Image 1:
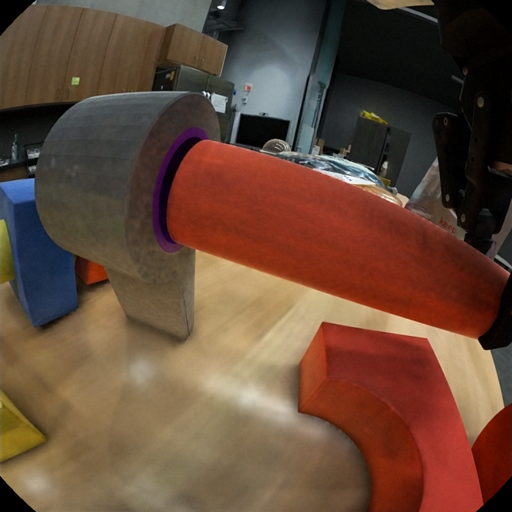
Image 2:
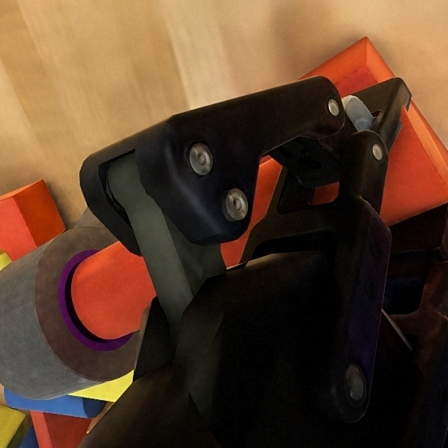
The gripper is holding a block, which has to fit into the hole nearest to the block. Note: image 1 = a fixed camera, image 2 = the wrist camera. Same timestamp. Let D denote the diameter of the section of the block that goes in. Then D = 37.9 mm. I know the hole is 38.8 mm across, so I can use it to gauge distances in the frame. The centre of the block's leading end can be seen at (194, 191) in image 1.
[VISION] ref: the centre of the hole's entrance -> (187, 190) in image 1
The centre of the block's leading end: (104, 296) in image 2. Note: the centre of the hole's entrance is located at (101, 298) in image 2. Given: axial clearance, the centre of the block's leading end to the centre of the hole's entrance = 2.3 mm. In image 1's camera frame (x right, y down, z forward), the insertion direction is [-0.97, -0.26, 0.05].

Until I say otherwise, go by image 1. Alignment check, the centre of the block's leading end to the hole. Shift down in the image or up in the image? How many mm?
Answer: 0 mm
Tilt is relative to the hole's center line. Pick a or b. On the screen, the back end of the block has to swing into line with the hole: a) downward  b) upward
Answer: b
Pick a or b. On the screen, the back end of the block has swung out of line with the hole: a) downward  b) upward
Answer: a
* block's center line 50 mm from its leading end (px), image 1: (332, 236)
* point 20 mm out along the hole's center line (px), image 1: (242, 202)
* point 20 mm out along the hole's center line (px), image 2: (131, 285)
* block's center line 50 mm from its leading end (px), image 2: (188, 257)
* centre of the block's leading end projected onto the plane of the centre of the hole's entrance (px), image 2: (101, 298)
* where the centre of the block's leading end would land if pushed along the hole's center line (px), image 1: (188, 190)
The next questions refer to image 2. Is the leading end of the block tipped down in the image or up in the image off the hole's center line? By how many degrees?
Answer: down, 0.9°
